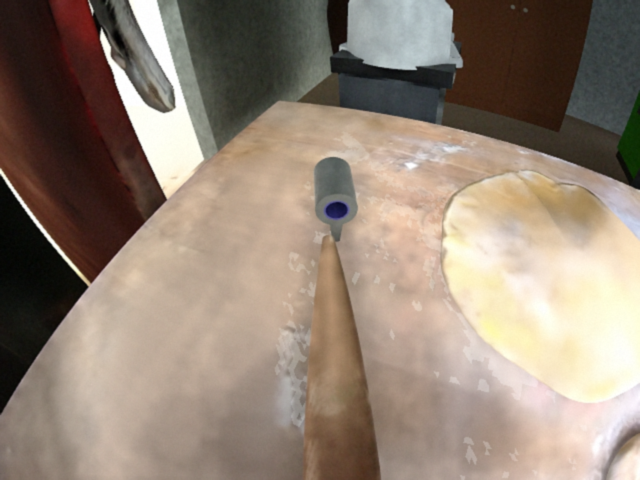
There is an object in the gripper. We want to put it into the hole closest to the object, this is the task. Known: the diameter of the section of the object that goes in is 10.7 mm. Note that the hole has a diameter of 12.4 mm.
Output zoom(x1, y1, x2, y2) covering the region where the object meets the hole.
zoom(270, 200, 380, 310)
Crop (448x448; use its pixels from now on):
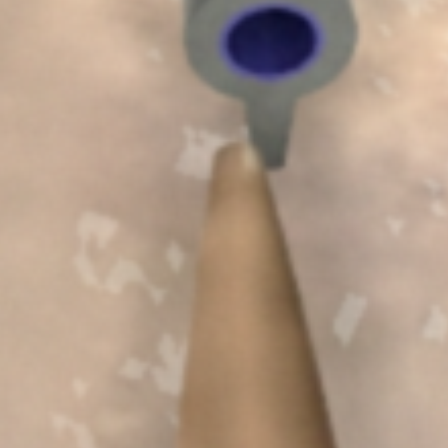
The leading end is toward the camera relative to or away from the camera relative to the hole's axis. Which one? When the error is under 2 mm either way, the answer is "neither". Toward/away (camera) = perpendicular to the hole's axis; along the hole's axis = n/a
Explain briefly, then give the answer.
Leading end at [237, 152], hole at [271, 42]
Gap along the axis ≈ 17.2 mm
Pushed straight in, it lands at [229, 61]
Its miss has a component of 14.5 px away from the camera
Scale that way ≈ 5.27 px/mm
Offset = 14.5 / 5.27 = 2.8 mm
Answer: away
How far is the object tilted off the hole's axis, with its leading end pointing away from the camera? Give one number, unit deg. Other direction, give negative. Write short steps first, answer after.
If it were straight, the object would be seen about 48° from end-on
It's seen about 46° from end-on
Its tail end leans 48 - 46 = 2° toward the camera, so its leading end points away from the camera
Answer: 2
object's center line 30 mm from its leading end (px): [248, 340]
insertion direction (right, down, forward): [-0.04, -0.74, 0.67]
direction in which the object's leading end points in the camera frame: [-0.03, -0.72, 0.69]
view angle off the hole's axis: 43°
